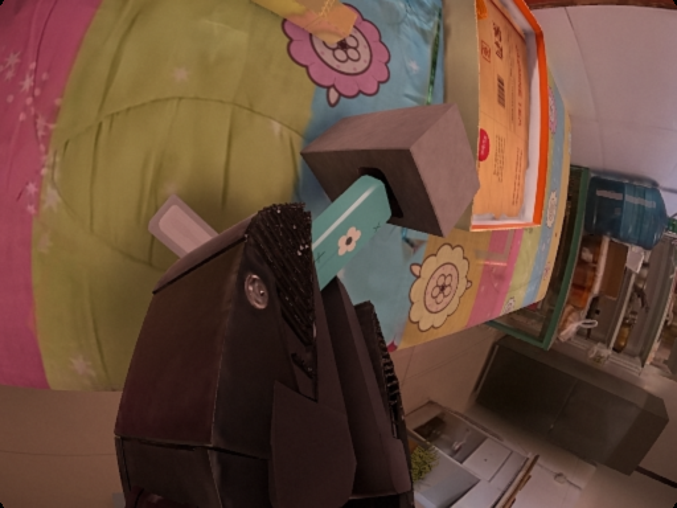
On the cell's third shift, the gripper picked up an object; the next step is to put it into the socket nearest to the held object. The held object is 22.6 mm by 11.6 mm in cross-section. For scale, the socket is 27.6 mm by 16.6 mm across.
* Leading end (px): x=379, y=194
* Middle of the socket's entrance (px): x=380, y=193
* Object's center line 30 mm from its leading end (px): x=332, y=241
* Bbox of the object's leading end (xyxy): [364, 171, 393, 215]
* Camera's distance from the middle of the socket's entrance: 12.6 cm
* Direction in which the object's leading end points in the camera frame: [0.68, -0.70, 0.23]
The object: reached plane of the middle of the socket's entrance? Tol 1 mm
Yes
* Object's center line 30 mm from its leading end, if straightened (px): x=334, y=242
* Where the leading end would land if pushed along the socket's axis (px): x=380, y=193
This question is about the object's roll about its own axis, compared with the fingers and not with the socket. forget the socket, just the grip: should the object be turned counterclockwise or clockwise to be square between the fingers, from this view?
counterclockwise
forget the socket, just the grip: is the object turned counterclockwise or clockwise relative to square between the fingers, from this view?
clockwise
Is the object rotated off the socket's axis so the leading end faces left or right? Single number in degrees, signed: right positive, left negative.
2
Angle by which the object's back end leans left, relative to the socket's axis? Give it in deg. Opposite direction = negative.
2
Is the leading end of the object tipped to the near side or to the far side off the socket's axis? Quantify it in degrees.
Near side, 2°
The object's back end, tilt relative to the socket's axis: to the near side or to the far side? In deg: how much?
Far side, 2°
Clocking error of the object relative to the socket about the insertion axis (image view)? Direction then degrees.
CW 16 deg
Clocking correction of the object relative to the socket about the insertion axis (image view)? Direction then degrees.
CCW 16 deg
